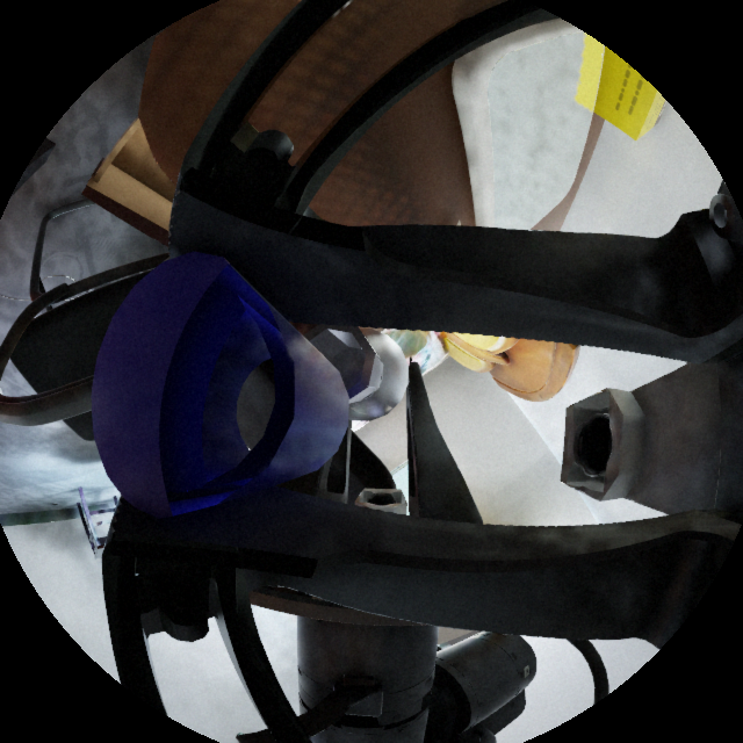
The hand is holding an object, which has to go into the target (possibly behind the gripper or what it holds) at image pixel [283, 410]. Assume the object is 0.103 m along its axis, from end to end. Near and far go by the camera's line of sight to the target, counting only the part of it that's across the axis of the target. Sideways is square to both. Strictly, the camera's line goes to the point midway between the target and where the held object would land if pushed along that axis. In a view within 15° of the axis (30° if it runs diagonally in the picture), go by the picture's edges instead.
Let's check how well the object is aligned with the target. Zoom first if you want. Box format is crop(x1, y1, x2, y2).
crop(140, 260, 460, 580)
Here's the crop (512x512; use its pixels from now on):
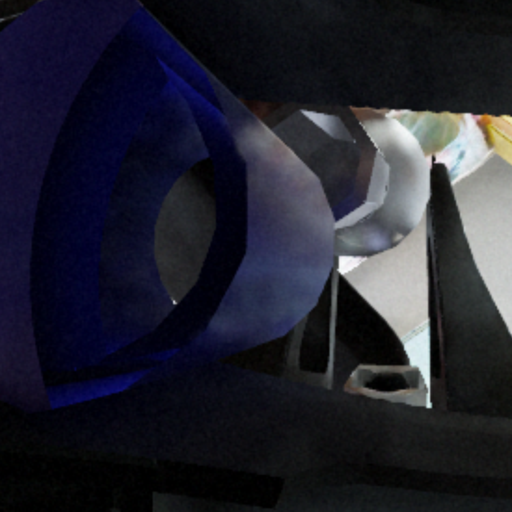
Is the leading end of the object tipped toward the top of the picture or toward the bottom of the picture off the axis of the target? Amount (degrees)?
8° down
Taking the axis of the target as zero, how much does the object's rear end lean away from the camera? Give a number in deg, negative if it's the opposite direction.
4
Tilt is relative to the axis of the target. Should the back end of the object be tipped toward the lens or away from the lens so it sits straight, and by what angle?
Toward the lens, 4°
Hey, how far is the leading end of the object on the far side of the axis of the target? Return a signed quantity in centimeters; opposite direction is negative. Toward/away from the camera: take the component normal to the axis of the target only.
0.0
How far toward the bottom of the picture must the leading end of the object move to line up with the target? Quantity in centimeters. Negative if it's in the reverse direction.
0.9
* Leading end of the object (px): [307, 162]
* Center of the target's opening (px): [228, 240]
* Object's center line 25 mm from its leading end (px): [349, 179]
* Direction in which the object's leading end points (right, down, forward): [-0.12, -0.07, -0.99]
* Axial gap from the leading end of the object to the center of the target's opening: 0.7 cm
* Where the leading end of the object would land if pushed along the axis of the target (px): [285, 141]
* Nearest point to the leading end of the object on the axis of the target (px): [259, 246]
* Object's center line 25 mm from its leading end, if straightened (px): [349, 203]
